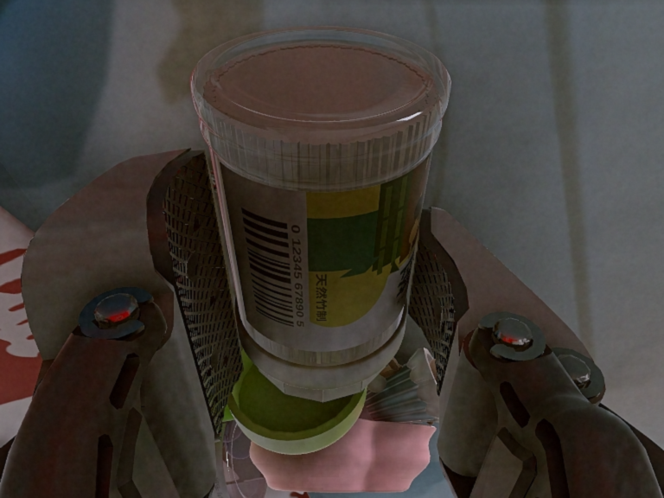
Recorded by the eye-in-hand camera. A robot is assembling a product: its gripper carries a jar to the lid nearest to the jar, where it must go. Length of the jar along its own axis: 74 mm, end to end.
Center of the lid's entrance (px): [295, 370]
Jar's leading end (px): [321, 338]
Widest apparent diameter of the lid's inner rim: 130 px
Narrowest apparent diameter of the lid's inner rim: 109 px
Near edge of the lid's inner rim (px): [304, 431]
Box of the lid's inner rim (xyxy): [231, 321, 358, 430]
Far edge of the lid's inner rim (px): [288, 321]
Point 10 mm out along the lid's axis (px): [291, 350]
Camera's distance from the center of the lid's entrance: 14.8 cm
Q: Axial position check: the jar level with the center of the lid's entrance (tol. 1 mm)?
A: No
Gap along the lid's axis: 1.78 cm
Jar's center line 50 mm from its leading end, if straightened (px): [300, 186]
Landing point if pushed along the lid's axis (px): [326, 375]
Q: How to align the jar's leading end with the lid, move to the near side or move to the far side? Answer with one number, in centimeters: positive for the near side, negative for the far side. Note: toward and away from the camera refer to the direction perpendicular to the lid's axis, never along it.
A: -0.38
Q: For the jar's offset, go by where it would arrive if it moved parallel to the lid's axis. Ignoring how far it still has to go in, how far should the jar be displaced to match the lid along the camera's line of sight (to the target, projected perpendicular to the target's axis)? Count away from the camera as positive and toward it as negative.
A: +3.8 mm
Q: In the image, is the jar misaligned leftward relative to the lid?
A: No
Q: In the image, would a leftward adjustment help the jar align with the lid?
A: Yes
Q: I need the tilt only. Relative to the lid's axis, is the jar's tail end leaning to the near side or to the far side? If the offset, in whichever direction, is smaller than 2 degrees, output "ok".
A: ok
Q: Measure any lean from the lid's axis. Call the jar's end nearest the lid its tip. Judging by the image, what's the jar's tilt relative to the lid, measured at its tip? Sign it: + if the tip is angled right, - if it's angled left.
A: -5°
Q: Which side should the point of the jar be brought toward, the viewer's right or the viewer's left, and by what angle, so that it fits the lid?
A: The viewer's right, 5°
